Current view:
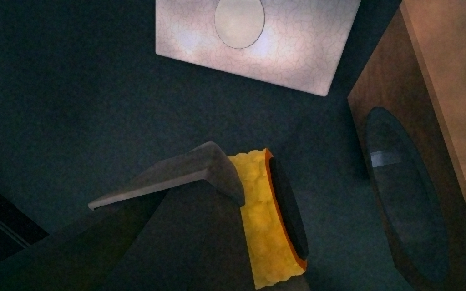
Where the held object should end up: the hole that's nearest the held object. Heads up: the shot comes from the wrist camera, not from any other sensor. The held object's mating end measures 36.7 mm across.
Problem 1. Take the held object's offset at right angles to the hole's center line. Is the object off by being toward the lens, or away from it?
Toward the lens, 6.0 mm.

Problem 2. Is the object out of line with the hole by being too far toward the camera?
Yes

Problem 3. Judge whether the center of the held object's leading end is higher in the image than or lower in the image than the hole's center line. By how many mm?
0.0 mm

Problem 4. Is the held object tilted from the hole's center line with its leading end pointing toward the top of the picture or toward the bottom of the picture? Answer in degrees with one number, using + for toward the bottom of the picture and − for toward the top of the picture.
-6

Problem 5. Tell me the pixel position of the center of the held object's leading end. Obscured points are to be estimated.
(292, 204)

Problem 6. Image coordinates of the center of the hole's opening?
(395, 187)

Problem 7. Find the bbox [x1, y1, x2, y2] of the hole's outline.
[369, 120, 436, 264]

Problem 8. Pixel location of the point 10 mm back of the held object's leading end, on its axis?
(258, 213)

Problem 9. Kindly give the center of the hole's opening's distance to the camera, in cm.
7.8 cm

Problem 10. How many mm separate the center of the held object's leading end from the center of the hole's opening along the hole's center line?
27.1 mm

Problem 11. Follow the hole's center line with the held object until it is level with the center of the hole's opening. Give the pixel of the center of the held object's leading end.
(402, 186)

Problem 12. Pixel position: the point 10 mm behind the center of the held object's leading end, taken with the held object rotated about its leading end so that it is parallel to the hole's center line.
(257, 209)

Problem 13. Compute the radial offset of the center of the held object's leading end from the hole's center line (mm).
6.0
